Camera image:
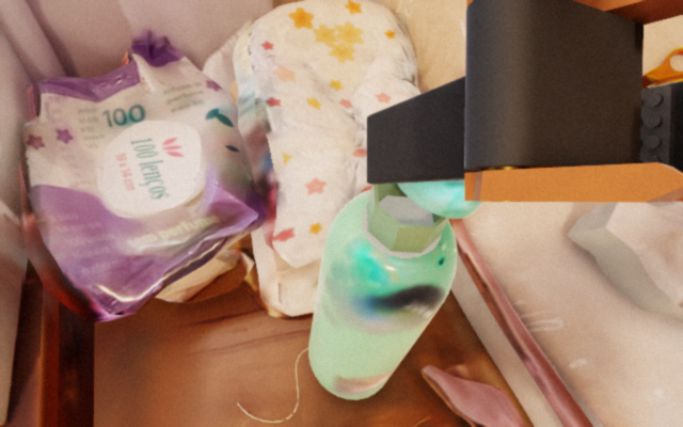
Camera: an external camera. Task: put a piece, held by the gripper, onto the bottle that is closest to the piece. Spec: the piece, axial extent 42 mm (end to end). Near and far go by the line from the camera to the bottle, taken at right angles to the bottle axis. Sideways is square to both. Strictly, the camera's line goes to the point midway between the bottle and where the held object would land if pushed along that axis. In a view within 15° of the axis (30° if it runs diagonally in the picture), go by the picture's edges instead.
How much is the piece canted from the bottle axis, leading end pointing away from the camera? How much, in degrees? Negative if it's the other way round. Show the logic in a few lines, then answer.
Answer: Leading end at (434, 179)
10 mm back along its center line: (450, 158)
If it were straight, that would be at (443, 158)
The difference has a component of 3.2 px away from the camera
At about 2.13 px/mm, that's 3.2 / 2.13 = 1.5 mm
Its upper end leans asin(1.5 / 10) = 9° that way, so its leading end points toward the camera
Final answer: -9
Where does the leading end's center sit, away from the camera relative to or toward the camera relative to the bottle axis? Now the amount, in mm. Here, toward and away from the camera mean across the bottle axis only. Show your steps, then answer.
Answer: Leading end at (434, 179), bottle at (412, 196)
Gap along the axis ≈ 4.9 mm
Pushed straight on, it lands at (430, 189)
Its miss has a component of 13.8 px away from the camera
Scale that way ≈ 2.15 px/mm
Offset = 13.8 / 2.15 = 6.4 mm
Final answer: 6.4 mm away
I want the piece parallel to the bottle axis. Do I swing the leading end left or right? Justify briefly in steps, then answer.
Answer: Leading end at (434, 179)
10 mm back along its center line: (450, 158)
If it were straight, that would be at (443, 158)
The difference has a component of 6.3 px right
At about 3.21 px/mm, that's 6.3 / 3.21 = 2.0 mm
Its upper end leans asin(2.0 / 10) = 12° that way, so its leading end points left
Final answer: Right
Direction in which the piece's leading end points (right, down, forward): [-0.35, 0.61, 0.71]
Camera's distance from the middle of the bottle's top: 14.1 cm
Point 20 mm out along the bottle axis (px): (428, 154)
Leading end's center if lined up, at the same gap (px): (415, 187)
